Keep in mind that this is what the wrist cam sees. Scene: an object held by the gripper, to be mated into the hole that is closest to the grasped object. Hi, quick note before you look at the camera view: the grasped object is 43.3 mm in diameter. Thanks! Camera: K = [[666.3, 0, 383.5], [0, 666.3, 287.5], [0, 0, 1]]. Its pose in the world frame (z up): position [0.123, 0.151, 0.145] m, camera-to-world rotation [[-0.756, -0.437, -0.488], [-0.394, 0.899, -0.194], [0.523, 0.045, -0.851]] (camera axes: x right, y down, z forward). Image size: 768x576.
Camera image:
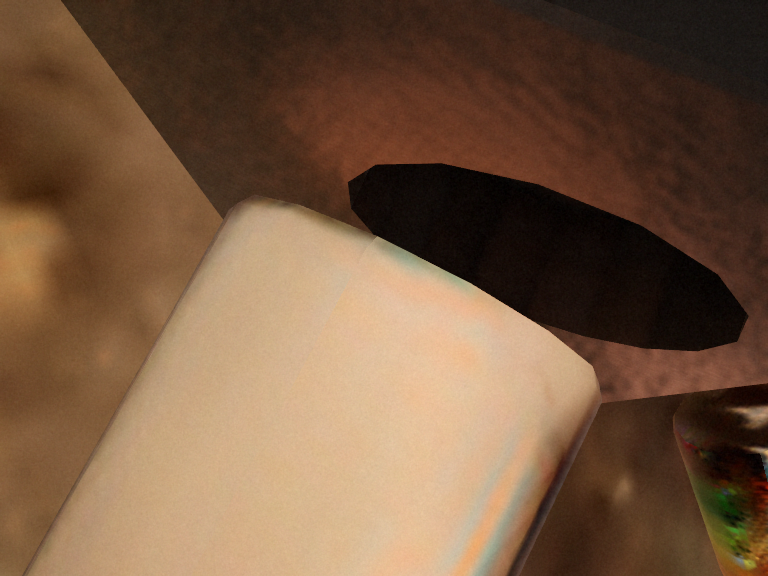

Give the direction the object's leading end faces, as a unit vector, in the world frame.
[-0.03, -1.00, 0.09]
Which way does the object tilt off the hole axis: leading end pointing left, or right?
right
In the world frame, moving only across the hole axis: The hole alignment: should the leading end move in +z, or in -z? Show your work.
Move right ≈ 10.9 mm, along [-0.80, 0.00, 0.60]
Move away from the camera ≈ 9.1 mm, along [-0.60, 0.00, -0.80]
z: 10.9 × 0.6 + 9.1 × -0.8 = -0.7 mm
Answer: -z
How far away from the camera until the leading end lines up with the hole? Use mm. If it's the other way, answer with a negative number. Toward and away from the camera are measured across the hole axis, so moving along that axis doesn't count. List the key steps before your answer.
Leading end at [415, 295], hole at [528, 269]
Gap along the axis ≈ 10.3 mm
Pushed straight in, it lands at [451, 213]
Its miss has a component of 24.3 px towards the camera
Scale that way ≈ 2.68 px/mm
Offset = 24.3 / 2.68 = 9.1 mm
Answer: 9.1
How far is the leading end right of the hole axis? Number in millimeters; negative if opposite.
-10.9
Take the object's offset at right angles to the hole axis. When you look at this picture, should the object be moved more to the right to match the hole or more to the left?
right
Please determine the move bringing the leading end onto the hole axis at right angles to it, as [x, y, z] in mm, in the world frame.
[-14.2, 0.0, -0.7]
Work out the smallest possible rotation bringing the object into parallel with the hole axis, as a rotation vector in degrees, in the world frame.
[5, 0, 2]
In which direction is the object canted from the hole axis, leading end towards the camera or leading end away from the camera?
towards
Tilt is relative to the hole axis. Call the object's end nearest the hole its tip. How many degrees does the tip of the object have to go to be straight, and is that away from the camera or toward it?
3°, away from the camera
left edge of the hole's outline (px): [346, 197]
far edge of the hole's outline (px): [501, 309]
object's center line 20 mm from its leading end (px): [329, 462]
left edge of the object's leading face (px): [243, 209]
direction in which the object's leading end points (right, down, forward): [0.46, -0.88, 0.13]
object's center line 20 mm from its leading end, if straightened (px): [341, 469]
